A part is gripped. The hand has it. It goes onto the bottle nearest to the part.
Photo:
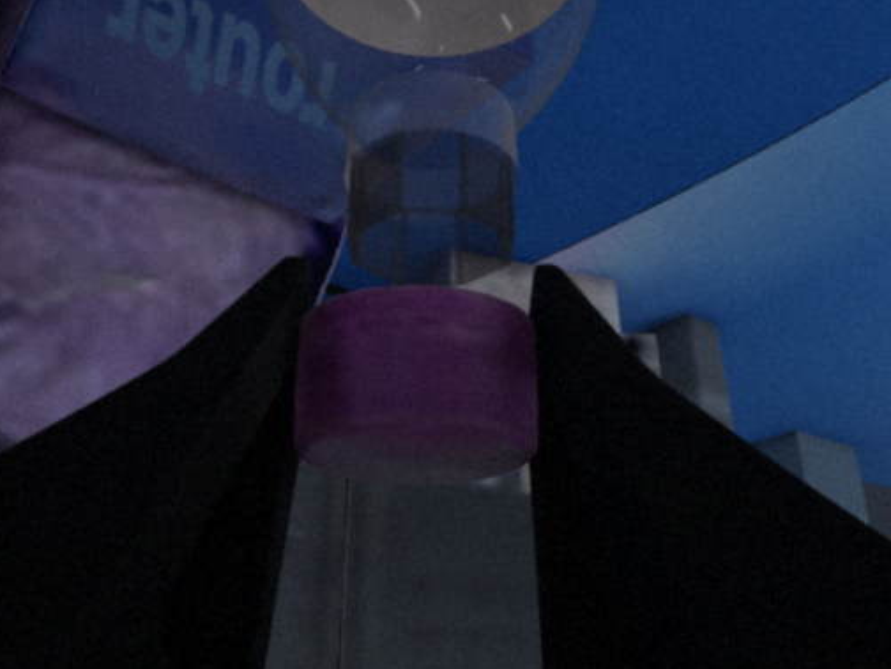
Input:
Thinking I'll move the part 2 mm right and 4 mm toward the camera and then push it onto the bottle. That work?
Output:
No. That move goes the wrong way. Shift the part 2 mm right and 4 mm away from the camera. Then push it straight on.
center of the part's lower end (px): (417, 335)
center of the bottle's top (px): (430, 250)
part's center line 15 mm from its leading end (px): (415, 445)
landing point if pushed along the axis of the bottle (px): (418, 234)
